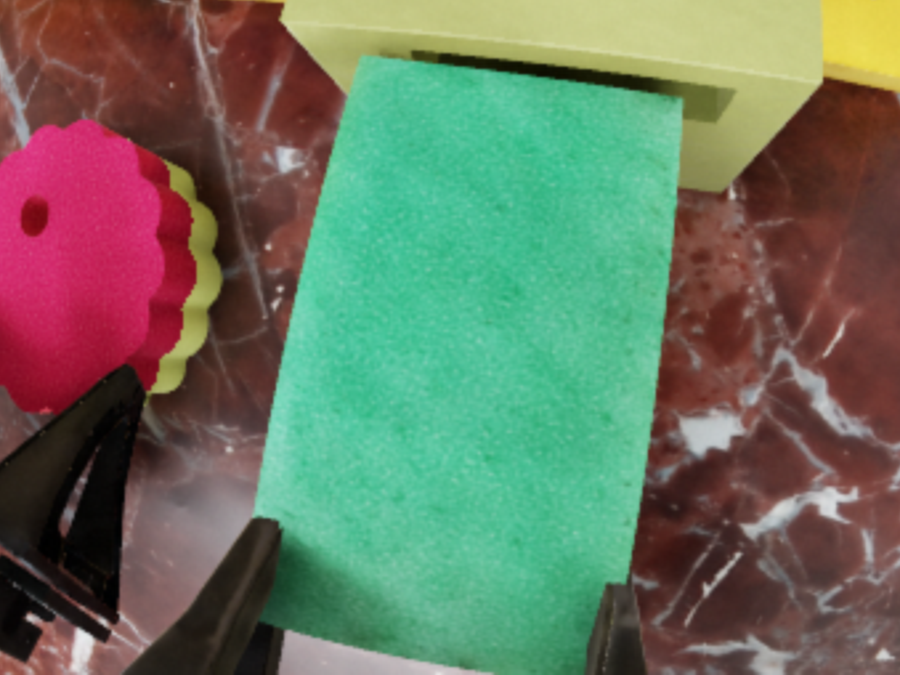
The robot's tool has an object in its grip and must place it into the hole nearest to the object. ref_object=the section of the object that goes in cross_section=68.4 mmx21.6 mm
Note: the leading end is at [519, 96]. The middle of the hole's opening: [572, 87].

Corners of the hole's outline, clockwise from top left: [408, 49], [738, 88], [717, 123], [431, 88]
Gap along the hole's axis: 3.8 mm
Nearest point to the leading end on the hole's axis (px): [569, 103]
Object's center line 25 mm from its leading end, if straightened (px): [500, 207]
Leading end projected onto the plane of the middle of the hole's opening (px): [522, 80]
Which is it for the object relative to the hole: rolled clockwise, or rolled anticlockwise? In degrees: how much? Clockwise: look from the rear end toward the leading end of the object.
4° clockwise
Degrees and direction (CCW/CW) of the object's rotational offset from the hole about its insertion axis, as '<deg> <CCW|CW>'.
4 CW
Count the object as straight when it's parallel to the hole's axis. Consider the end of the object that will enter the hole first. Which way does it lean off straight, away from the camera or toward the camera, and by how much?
Away from the camera, 7°
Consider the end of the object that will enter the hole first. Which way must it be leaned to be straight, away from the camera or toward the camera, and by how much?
Toward the camera, 7°
